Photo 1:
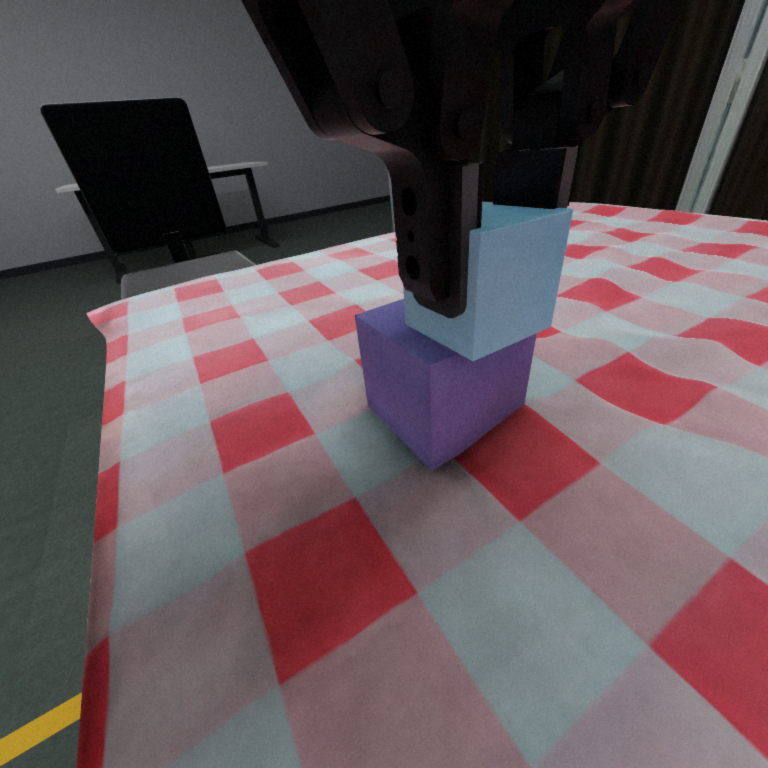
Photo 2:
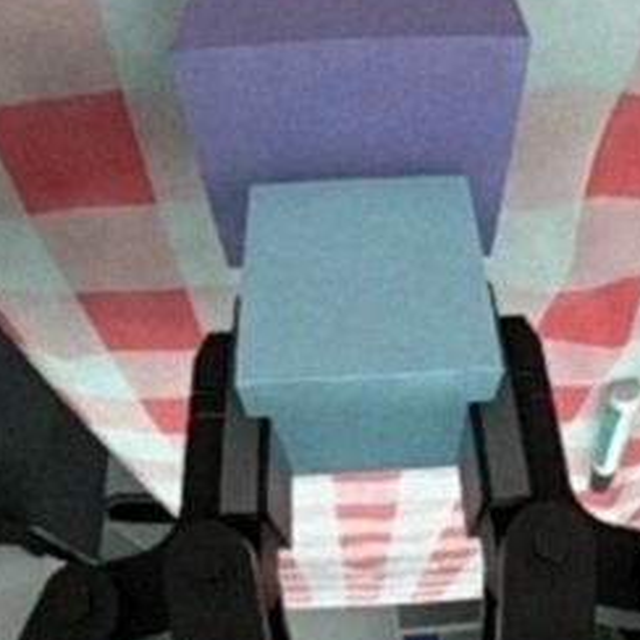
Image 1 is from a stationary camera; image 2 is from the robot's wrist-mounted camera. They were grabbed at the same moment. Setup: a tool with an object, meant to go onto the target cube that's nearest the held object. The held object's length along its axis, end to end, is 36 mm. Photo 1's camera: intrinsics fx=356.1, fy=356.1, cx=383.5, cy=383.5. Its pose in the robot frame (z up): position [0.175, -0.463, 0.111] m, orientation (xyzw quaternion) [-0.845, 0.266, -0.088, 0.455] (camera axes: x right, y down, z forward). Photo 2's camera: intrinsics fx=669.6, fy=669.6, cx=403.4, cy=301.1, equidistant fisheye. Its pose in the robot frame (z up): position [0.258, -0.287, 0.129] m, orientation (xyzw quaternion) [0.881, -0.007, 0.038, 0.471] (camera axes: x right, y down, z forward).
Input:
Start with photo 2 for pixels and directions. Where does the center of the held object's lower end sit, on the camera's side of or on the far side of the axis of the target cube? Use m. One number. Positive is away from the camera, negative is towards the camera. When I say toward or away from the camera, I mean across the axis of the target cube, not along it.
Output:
0.018
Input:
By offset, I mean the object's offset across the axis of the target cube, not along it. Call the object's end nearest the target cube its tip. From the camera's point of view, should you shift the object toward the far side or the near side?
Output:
The near side
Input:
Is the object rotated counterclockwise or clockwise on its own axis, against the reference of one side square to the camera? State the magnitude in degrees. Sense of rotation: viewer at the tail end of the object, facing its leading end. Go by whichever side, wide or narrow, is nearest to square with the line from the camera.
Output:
Clockwise, 1 degree
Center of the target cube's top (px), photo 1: [441, 315]
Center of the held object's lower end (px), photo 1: [474, 325]
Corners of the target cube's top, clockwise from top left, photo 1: [352, 314], [449, 282], [541, 316], [429, 365]
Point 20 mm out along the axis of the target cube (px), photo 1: [441, 263]
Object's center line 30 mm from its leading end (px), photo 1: [479, 234]
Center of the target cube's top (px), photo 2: [355, 170]
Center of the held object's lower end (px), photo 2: [361, 247]
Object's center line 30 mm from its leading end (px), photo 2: [370, 398]
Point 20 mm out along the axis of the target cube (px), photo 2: [359, 270]
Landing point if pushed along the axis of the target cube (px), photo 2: [360, 239]
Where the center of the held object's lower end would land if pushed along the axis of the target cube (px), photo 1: [474, 330]
